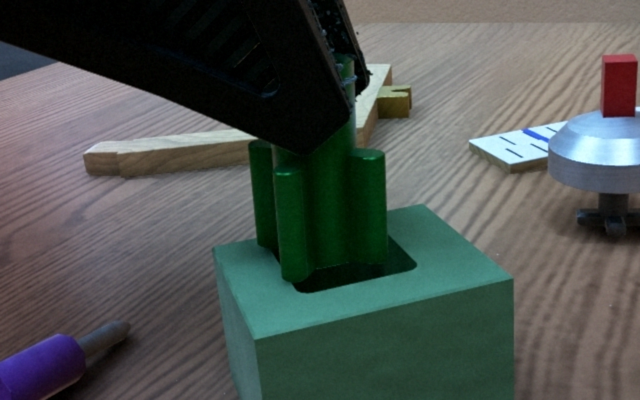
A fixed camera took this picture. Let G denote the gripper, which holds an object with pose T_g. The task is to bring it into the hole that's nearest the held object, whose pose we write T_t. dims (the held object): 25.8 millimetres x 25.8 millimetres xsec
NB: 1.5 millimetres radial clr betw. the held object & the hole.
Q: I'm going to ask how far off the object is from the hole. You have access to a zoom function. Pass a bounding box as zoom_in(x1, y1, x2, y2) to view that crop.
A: zoom_in(130, 50, 480, 400)
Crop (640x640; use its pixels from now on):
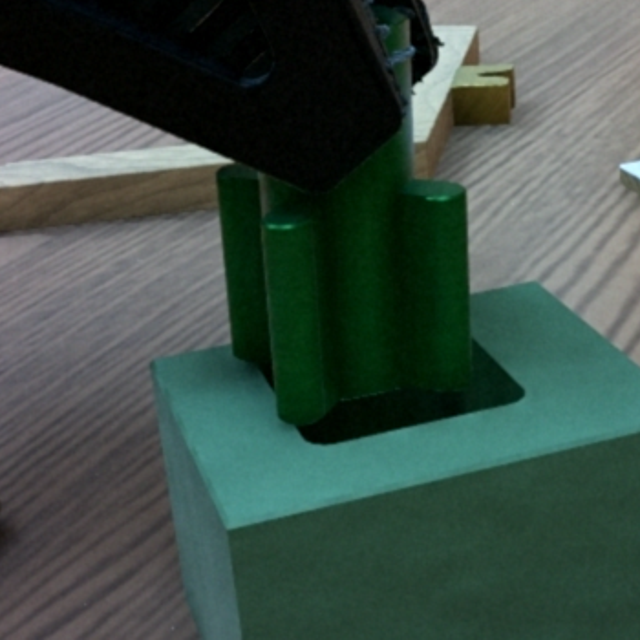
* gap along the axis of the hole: 0.06 cm
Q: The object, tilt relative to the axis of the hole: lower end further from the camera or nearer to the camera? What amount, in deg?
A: 1 deg further
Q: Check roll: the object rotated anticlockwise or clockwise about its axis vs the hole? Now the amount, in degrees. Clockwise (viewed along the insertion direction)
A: 3 deg anticlockwise
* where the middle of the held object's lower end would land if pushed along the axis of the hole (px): [349, 371]
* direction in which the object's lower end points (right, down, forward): [0.06, 0.92, 0.38]
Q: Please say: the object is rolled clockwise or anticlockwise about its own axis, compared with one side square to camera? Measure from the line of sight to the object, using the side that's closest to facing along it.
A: anticlockwise
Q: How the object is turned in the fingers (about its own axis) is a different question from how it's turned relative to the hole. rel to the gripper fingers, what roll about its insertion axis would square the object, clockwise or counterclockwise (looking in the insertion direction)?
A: clockwise
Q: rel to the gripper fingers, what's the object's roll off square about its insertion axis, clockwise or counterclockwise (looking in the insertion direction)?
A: counterclockwise
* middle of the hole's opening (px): [386, 377]
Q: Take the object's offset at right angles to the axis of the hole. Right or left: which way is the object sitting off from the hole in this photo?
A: left
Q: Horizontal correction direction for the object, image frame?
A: right
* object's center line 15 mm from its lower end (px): [342, 260]
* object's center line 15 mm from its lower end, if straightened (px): [338, 260]
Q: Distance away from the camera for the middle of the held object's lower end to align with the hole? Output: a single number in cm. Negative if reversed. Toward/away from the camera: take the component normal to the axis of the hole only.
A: -0.29
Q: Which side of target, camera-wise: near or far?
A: Far.
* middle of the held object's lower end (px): [348, 366]
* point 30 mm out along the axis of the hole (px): [366, 155]
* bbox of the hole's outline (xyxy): [251, 315, 534, 450]
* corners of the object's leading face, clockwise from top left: [227, 348], [403, 312], [480, 387], [285, 430]
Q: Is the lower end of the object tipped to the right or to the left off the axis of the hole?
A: left
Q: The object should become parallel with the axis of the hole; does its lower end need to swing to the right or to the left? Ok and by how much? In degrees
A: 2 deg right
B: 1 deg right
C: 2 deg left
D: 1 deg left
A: A
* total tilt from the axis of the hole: 2 deg
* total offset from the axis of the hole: 0.55 cm
